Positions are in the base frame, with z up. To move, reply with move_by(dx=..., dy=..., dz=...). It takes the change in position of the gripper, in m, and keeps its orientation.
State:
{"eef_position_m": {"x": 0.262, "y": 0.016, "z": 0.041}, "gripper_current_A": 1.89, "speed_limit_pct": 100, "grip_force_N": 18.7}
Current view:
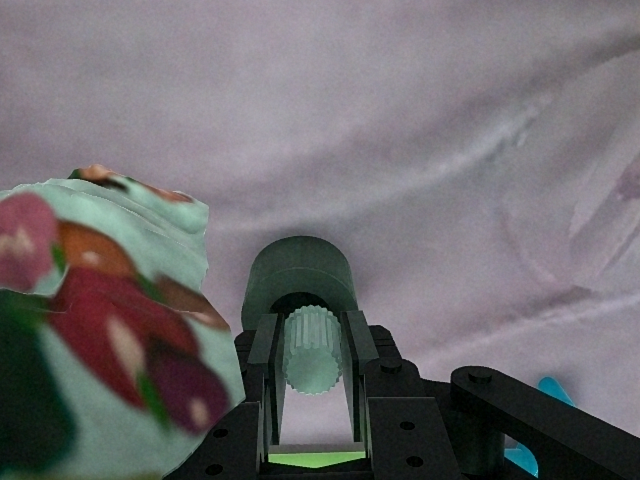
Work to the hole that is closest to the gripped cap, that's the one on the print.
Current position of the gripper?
{"x": 0.262, "y": 0.016, "z": 0.041}
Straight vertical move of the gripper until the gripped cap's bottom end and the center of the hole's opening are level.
move_by(dx=0.000, dy=0.000, dz=-0.006)
